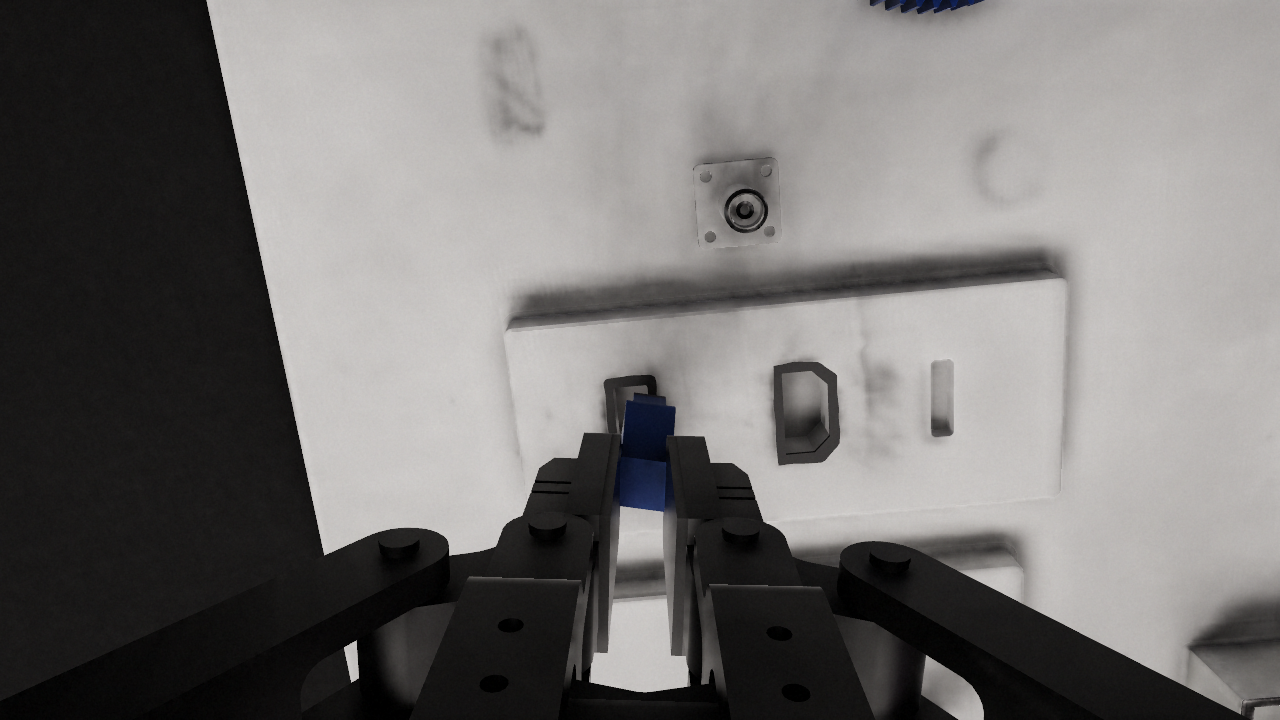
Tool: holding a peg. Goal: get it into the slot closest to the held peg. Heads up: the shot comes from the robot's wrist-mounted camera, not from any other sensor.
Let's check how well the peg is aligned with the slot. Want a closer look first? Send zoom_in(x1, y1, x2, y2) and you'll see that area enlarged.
zoom_in(570, 330, 750, 510)
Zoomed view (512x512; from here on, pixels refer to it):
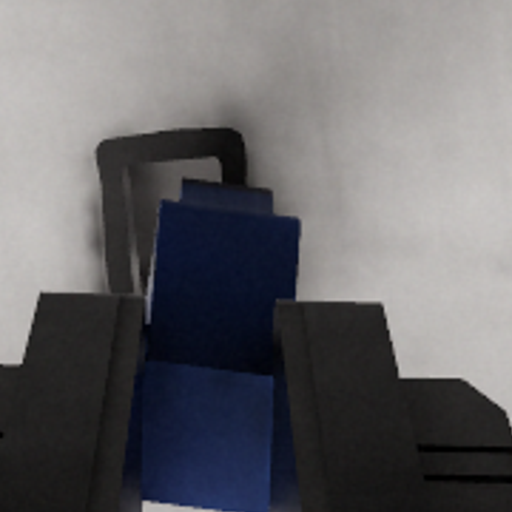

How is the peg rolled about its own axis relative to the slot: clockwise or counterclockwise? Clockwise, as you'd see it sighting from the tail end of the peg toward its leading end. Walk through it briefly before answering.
Across its leading end, its midline runs from (165, 294) to (254, 306)
Matched to the slot, that would run from (164, 304) to (255, 296)
So it's rolled about 13° clockwise
So: Clockwise

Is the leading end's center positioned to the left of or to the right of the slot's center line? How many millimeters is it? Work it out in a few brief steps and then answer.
Leading end at (209, 300), slot at (182, 282)
Gap along the axis ≈ 3.8 mm
Pushed straight in, it lands at (209, 282)
Its miss has a component of 27.6 px right
Scale that way ≈ 13.3 px/mm
Offset = 27.6 / 13.3 = 2.1 mm
So: 2.1 mm right

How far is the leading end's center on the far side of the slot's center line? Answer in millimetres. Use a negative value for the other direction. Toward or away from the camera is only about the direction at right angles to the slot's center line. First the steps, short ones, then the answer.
Leading end at (209, 300), slot at (182, 282)
Gap along the axis ≈ 3.8 mm
Pushed straight in, it lands at (209, 282)
Its miss has a component of 0.3 px to the far side
Scale that way ≈ 12.54 px/mm
Offset = 0.3 / 12.54 = 0.0 mm
So: 0.0

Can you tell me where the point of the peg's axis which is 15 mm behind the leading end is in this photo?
(208, 375)

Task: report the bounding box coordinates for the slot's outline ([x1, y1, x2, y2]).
[118, 155, 244, 405]

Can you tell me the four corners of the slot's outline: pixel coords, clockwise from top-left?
(118, 164), (220, 155), (244, 397), (144, 405)

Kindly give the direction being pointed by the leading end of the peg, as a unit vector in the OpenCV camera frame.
[0.01, -0.26, 0.97]

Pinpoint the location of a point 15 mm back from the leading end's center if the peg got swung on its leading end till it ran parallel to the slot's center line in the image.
(210, 377)
